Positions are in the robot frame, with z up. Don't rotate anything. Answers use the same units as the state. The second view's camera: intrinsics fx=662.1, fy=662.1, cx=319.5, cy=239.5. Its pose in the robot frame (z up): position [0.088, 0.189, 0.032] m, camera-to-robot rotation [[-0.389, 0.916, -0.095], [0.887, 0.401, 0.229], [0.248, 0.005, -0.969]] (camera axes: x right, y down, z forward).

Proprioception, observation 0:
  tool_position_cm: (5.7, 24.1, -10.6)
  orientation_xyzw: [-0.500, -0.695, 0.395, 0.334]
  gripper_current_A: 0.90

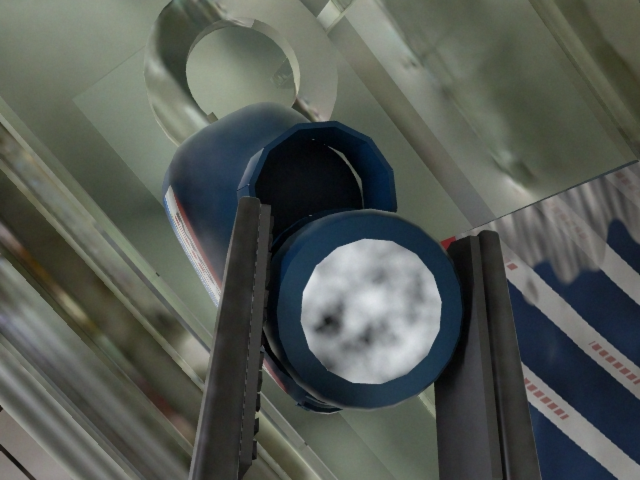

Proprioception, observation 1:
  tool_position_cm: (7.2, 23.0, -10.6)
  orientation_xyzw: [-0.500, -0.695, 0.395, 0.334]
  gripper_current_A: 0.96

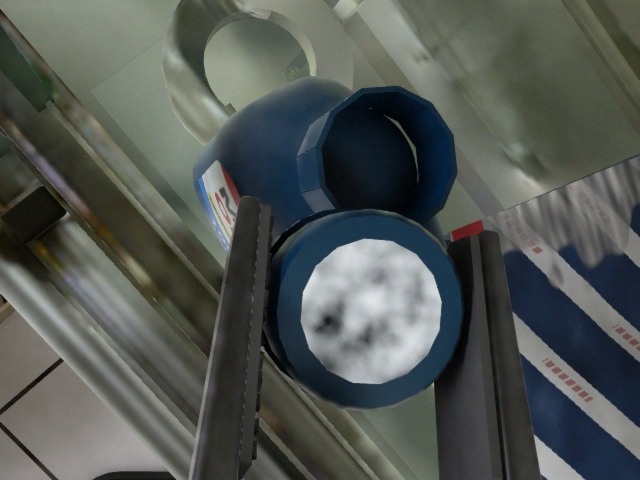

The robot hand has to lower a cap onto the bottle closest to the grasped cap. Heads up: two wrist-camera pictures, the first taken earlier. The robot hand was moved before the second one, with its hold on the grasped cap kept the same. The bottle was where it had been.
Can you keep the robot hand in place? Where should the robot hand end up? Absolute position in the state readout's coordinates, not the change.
(7.2, 23.0, -10.6)
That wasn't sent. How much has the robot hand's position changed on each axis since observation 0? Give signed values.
(1.5, -1.1, 0.0)
